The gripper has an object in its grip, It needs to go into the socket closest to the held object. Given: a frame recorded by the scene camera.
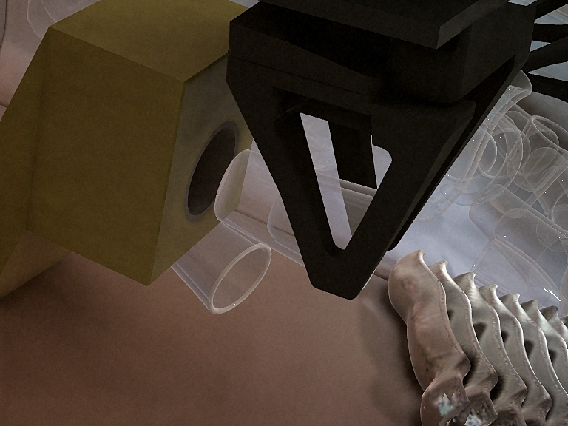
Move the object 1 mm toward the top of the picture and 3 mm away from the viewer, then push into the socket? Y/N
No. That move goes the wrong way. Shift the object 1 mm toward the top of the picture and 3 mm toward the viewer. Then slide it straight in.
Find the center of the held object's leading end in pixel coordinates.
[231, 183]
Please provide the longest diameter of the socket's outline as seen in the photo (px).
95
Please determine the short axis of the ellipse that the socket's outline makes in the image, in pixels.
32
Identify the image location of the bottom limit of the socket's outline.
[193, 215]
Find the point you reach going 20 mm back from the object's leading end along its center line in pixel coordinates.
[287, 207]
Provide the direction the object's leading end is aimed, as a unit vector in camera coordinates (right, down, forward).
[-0.89, -0.38, 0.25]
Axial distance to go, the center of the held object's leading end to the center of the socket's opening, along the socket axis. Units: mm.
7 mm
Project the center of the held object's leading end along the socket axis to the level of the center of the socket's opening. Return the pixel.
[213, 176]
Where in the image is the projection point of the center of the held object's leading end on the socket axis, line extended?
[230, 179]
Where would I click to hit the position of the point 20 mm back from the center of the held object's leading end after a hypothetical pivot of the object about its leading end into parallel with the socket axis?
[287, 207]
